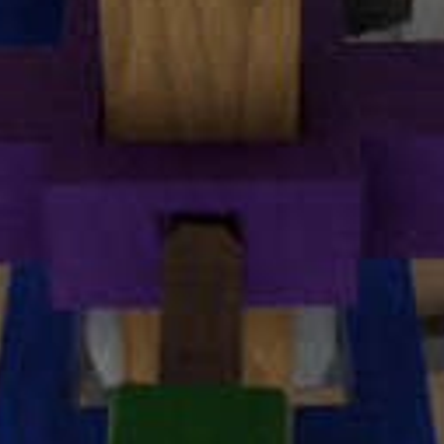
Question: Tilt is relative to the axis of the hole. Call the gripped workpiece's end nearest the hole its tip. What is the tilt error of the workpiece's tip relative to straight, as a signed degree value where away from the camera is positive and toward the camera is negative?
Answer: -3°
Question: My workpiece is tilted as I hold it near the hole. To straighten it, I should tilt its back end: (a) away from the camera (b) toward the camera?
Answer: b
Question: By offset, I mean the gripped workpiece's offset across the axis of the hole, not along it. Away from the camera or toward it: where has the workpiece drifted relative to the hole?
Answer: Toward it
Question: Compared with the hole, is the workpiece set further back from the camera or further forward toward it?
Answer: Further forward
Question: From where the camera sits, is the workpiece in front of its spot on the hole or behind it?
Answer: in front
